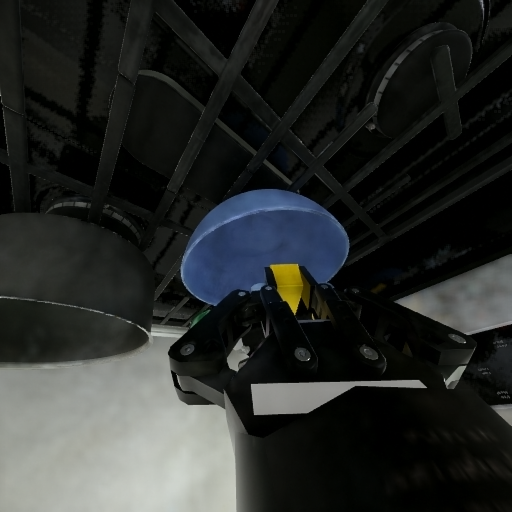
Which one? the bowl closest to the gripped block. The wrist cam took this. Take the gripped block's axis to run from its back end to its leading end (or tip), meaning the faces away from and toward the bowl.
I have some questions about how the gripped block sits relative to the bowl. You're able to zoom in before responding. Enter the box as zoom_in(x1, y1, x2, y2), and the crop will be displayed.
zoom_in(100, 90, 410, 400)
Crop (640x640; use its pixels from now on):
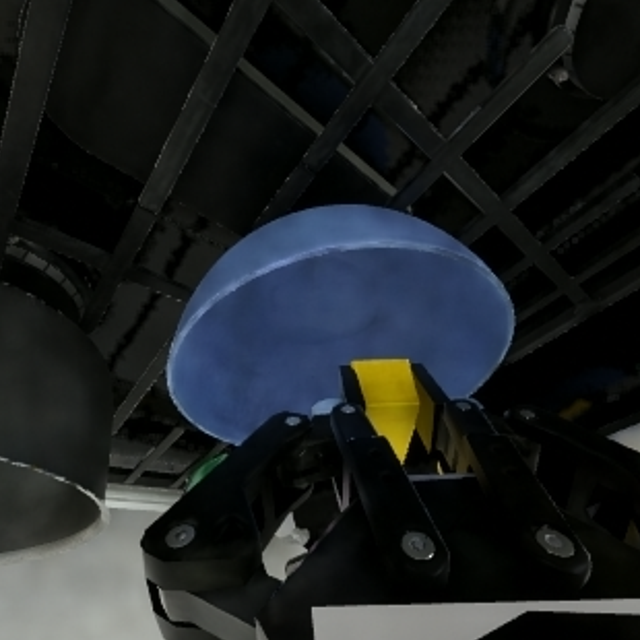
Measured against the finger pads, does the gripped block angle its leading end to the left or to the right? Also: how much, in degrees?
Can't tell exactly from this view: somewhere between 10° left and 29° right. A closer look or another angle would help.
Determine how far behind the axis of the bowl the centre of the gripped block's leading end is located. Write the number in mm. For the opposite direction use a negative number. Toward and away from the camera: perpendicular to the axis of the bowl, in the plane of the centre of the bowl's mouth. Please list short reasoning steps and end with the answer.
Leading end at (370, 412), bowl at (345, 380)
Gap along the axis ≈ 13.0 mm
Pushed straight in, it lands at (364, 391)
Its miss has a component of 15.2 px away from the viewer
Scale that way ≈ 1.0 px/mm
Offset = 15.2 / 1.0 = 15.2 mm
Answer: 15.2
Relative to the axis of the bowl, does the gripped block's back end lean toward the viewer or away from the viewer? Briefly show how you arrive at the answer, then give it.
If it were straight, the gripped block would be seen about 63° from end-on
It's seen about 55° from end-on
Its back end leans 63 - 55 = 8° toward the viewer, so its leading end points away from the viewer
Answer: toward
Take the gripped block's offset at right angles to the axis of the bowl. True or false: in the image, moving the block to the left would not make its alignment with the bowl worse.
True
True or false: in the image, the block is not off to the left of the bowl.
True
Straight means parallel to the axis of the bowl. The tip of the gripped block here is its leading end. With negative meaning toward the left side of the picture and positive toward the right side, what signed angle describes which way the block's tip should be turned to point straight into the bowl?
-3°
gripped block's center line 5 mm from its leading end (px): (371, 420)
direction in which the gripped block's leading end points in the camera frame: [-0.06, -0.69, 0.72]
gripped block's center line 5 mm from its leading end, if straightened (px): (372, 421)
